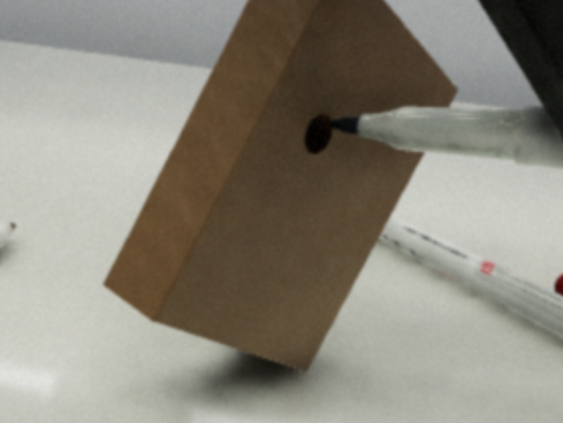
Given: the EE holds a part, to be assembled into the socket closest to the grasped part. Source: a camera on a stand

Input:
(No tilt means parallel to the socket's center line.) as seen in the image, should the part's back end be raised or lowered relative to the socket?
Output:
it should be lowered.

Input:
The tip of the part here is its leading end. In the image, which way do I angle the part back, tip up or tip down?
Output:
Tip up

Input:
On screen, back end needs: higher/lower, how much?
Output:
Lower, 11°

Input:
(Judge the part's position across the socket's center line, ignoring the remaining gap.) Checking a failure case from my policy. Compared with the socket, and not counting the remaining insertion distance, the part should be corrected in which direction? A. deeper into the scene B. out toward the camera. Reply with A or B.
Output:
B

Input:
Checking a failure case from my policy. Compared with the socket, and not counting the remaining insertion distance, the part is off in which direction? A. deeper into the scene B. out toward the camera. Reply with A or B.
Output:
A

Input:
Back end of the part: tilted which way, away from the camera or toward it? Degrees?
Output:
Away from the camera, 9°

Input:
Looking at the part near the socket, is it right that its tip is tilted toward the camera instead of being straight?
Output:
Yes

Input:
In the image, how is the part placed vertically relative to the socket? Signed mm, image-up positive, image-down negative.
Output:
+2.7 mm

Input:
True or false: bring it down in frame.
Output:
True
